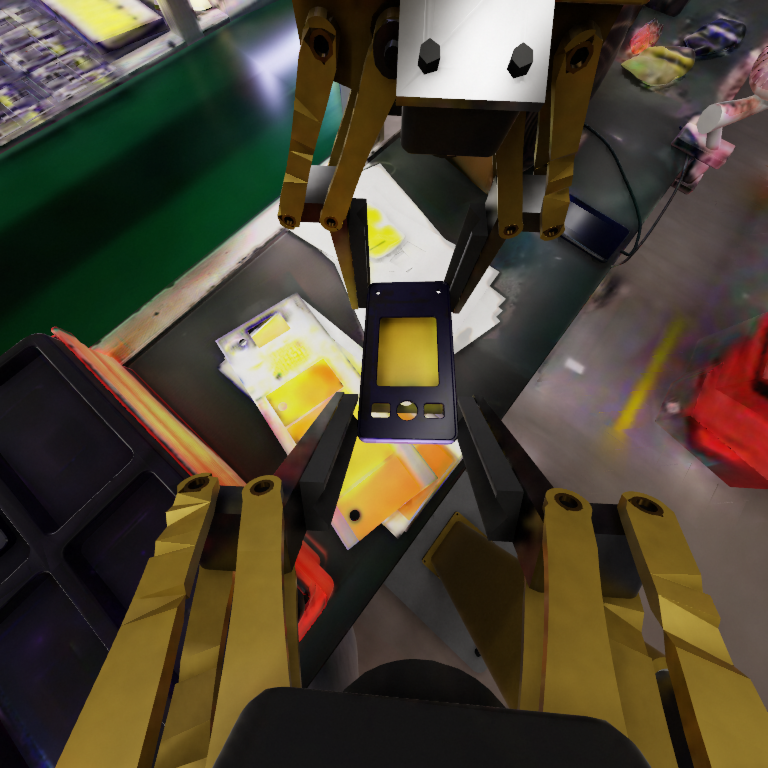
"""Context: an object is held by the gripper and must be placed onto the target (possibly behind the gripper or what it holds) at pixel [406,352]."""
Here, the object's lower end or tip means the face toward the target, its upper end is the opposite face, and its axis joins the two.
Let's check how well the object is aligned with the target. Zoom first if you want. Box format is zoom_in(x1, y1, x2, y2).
zoom_in(290, 240, 540, 490)
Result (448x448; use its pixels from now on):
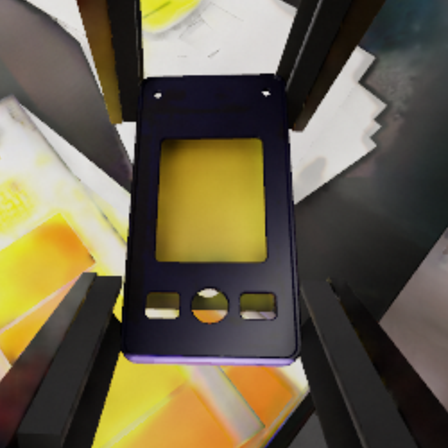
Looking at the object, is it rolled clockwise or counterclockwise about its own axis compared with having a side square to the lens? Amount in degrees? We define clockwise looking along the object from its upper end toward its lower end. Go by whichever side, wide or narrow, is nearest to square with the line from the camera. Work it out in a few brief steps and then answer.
Across its lower end, its midline runs from (132, 209) to (290, 209)
Square to the camera, that would run from (132, 208) to (290, 210)
So it's rolled about 1° counterclockwise
Final answer: counterclockwise, 1 degree
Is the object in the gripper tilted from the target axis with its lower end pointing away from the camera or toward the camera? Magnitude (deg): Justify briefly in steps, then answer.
If it were straight, the object would be seen about 23° from end-on
It's seen about 28° from end-on
Its upper end leans 28 - 23 = 5° away from the camera, so its lower end points toward the camera
Final answer: toward, 5 degrees
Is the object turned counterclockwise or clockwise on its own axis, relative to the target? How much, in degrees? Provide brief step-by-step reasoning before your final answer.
Across its lower end, its midline runs from (132, 209) to (290, 209)
Matched to the target, that would run from (132, 209) to (290, 209)
So it's rolled about 0°
Final answer: 0 degrees
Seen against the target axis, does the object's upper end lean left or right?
left
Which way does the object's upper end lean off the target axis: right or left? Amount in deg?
left, 5 degrees
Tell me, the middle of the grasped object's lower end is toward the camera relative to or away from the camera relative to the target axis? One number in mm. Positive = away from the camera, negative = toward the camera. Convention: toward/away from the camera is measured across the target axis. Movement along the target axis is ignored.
-7.9
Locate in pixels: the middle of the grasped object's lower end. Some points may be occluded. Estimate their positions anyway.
(210, 209)
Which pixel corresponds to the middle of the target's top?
(208, 201)
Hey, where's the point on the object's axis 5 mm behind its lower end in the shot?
(210, 202)
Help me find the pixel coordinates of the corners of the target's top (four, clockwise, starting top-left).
(149, 102), (268, 106), (274, 312), (139, 308)
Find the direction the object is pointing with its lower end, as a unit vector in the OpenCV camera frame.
[0.07, 0.38, 0.92]
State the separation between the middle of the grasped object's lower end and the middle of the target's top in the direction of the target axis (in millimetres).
11.6 mm
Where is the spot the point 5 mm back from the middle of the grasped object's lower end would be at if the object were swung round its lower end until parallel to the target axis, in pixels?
(211, 203)
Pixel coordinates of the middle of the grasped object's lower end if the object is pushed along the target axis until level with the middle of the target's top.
(207, 222)
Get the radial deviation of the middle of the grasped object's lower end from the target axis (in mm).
8.1 mm
